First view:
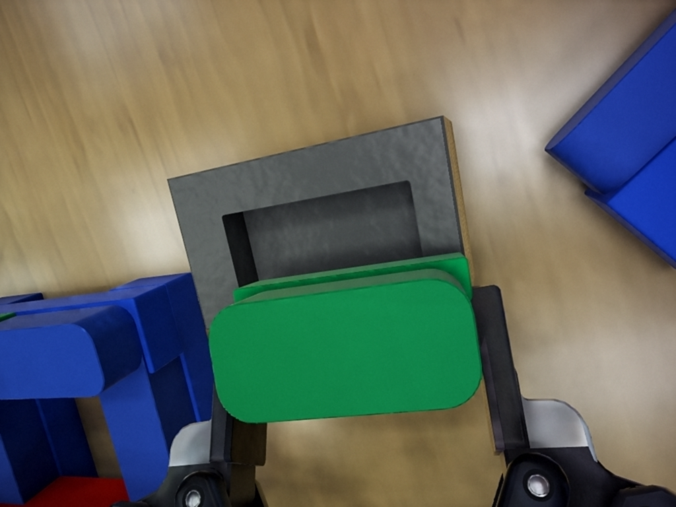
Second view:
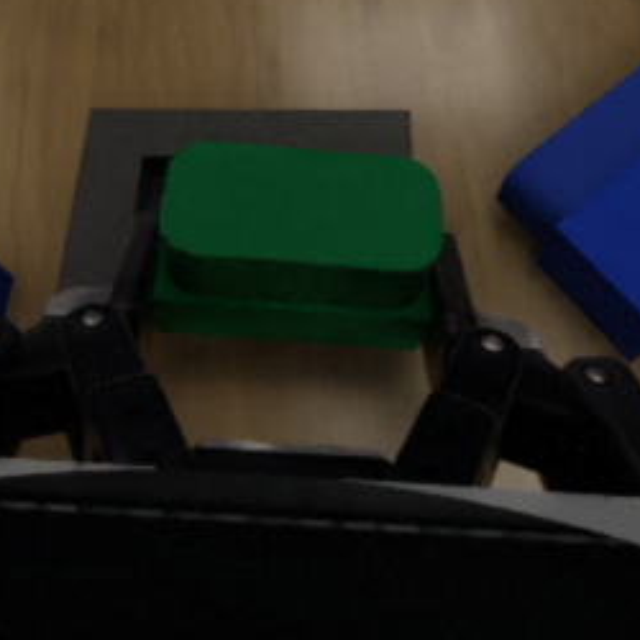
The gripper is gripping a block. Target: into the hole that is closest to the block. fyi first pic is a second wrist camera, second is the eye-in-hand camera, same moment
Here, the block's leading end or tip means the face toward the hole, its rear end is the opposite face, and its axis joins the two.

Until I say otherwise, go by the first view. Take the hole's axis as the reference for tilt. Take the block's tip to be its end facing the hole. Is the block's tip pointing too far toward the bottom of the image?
Yes
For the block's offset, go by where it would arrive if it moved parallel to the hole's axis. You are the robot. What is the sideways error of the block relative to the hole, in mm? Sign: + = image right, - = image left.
+16.8 mm
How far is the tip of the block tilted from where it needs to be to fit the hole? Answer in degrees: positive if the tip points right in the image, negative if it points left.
-6°
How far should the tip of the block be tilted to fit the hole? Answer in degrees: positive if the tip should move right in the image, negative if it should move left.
+6°
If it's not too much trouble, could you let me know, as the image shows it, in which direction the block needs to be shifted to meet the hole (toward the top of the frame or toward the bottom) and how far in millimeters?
Toward the top of the frame, 18.4 mm
